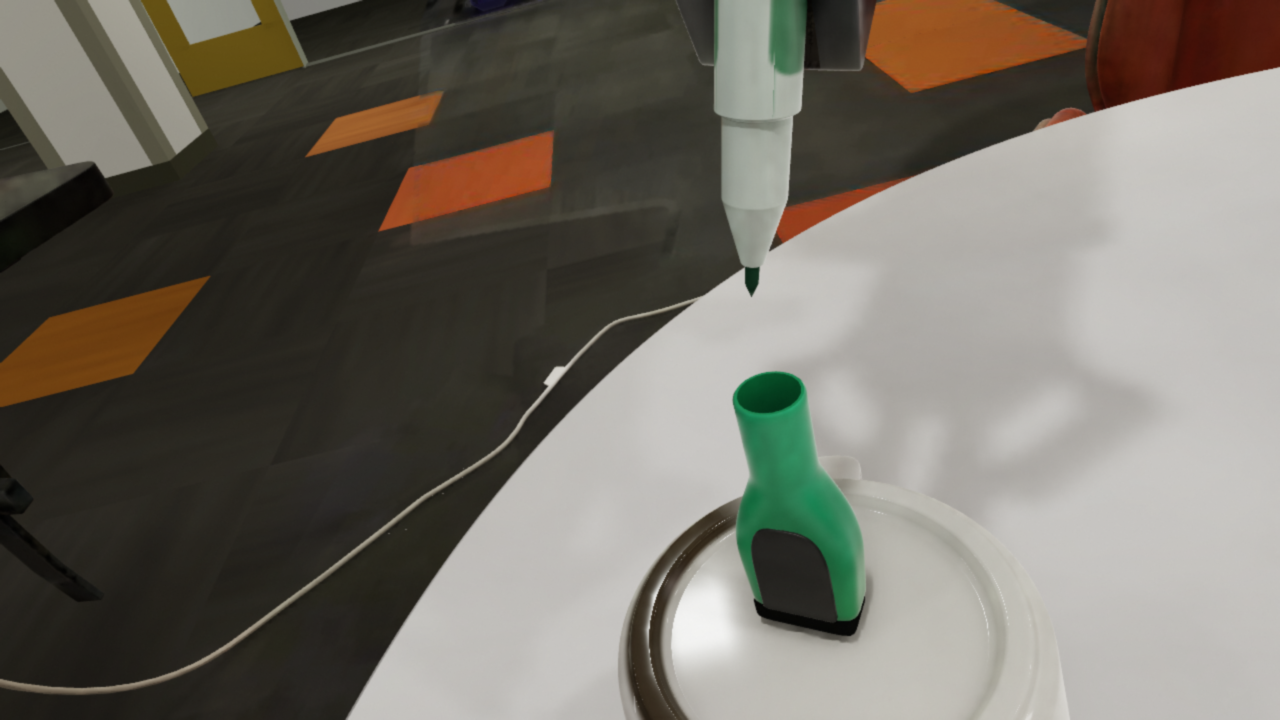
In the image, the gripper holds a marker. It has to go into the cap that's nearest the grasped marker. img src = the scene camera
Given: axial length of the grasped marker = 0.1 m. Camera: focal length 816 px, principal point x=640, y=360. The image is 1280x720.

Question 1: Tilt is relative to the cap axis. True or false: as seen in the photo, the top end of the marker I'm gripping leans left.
False

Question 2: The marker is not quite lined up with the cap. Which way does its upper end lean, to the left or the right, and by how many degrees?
To the right, 12°

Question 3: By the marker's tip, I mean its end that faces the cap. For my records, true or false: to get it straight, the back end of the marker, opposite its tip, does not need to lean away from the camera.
True

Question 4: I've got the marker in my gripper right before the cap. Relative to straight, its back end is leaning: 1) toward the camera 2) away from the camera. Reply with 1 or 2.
2

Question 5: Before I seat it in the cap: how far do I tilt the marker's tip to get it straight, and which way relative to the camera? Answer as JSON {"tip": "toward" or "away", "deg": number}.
{"tip": "away", "deg": 3}
